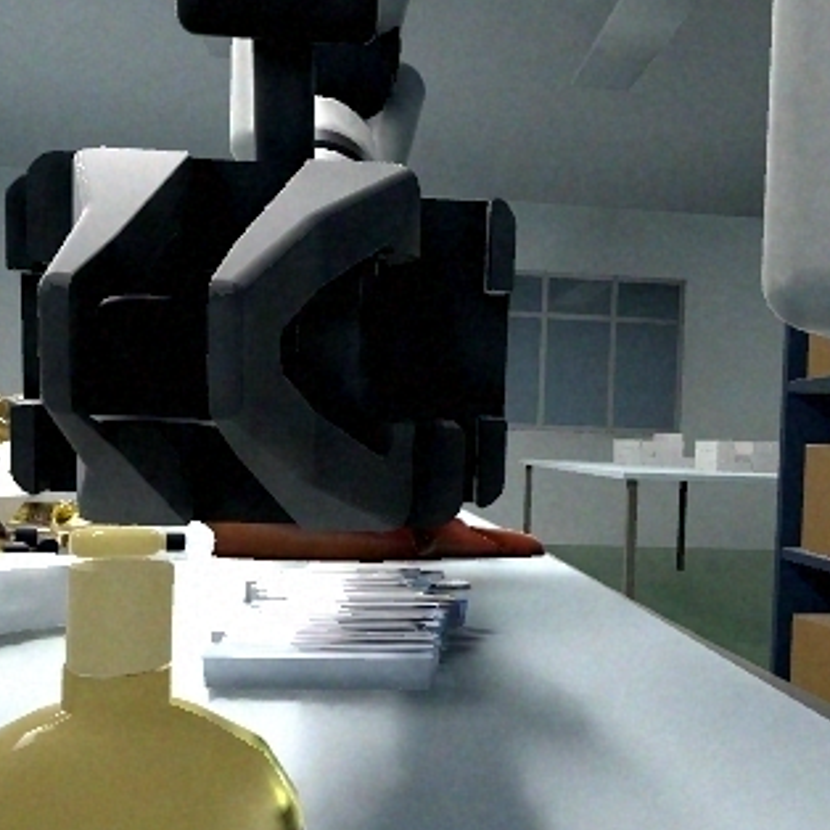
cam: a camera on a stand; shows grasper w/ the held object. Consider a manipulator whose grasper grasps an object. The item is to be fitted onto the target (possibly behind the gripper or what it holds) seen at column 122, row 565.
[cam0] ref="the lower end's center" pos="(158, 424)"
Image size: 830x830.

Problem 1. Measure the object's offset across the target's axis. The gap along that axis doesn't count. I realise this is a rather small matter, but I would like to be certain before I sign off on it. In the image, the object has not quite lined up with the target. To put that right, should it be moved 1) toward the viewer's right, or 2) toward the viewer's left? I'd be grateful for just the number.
2
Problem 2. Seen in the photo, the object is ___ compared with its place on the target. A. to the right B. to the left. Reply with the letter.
A
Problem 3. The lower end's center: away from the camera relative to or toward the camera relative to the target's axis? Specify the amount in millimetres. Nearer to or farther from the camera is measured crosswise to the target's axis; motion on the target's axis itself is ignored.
away, 2.0 mm
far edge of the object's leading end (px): (157, 427)
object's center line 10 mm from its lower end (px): (162, 340)
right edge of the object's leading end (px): (224, 427)
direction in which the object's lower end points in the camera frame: [-0.03, 1.00, -0.03]
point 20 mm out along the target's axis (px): (127, 391)
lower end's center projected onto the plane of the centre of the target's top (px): (154, 562)
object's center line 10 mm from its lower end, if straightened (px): (161, 339)
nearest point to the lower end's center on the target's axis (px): (126, 422)
